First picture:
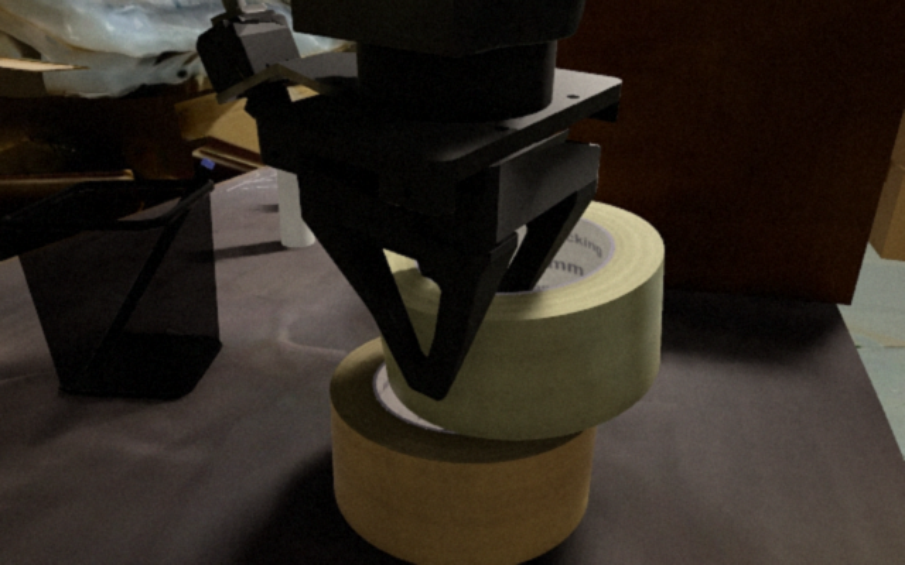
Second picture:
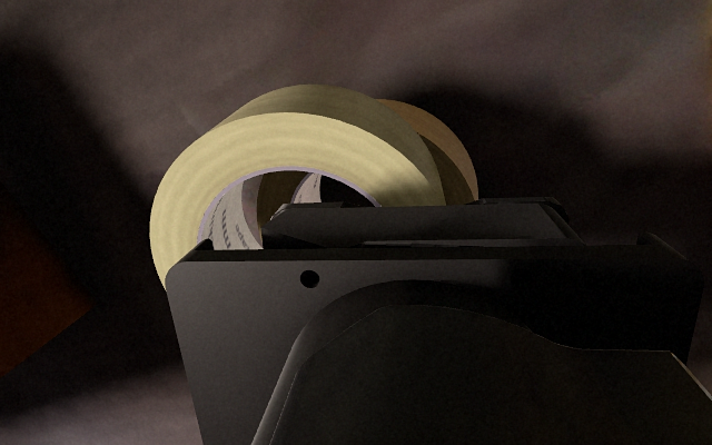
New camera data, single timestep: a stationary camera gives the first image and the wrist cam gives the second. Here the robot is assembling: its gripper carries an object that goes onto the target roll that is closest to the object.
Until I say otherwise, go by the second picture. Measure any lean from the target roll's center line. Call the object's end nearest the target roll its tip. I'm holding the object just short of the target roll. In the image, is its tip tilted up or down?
Up
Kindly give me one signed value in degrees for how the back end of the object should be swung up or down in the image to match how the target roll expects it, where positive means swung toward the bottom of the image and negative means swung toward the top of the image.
-2.8°
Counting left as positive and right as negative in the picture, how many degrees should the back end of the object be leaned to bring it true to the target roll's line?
8.5°
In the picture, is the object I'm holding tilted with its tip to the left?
Yes
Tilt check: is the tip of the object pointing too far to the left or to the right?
left
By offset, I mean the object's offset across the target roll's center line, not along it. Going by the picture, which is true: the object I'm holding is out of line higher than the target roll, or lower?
higher
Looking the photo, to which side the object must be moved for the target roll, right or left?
Right
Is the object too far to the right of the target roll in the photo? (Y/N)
N
